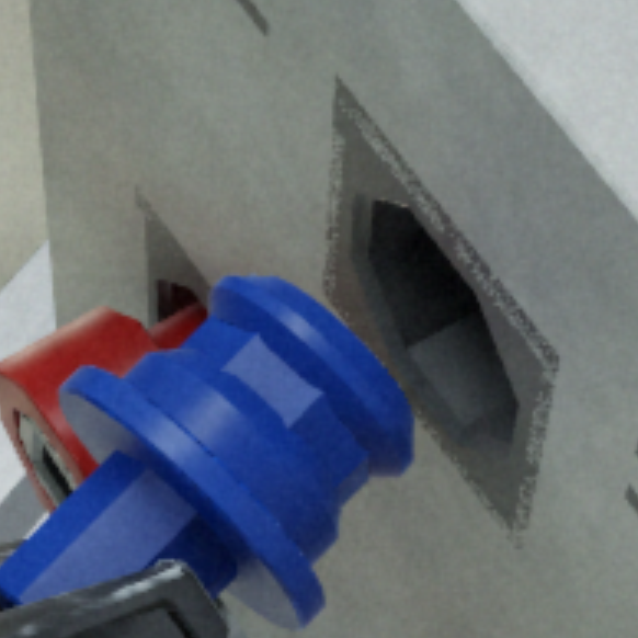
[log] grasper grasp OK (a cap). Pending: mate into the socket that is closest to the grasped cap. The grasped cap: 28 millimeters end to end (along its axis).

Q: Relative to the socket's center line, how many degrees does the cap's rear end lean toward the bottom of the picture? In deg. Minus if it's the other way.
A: +16
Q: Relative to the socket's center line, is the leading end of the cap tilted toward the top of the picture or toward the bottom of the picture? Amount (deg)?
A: Up, 16 degrees
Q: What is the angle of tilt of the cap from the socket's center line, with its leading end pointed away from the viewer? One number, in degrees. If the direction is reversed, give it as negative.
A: -4
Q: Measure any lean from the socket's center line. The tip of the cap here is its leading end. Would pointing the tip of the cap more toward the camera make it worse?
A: Yes
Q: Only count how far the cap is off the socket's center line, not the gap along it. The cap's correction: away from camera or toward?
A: Away from the camera.
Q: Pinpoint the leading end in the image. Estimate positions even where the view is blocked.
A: (336, 351)
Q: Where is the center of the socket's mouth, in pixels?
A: (434, 324)
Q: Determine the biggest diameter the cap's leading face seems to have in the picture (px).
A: 251 px
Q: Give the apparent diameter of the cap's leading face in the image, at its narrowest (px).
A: 58 px
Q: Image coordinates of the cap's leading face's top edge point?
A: (247, 261)
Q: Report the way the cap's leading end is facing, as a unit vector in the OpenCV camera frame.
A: [0.69, -0.70, 0.17]
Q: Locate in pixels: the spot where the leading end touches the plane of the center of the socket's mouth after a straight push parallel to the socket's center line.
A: (462, 283)
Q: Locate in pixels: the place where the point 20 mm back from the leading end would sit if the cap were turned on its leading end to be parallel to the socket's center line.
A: (83, 489)
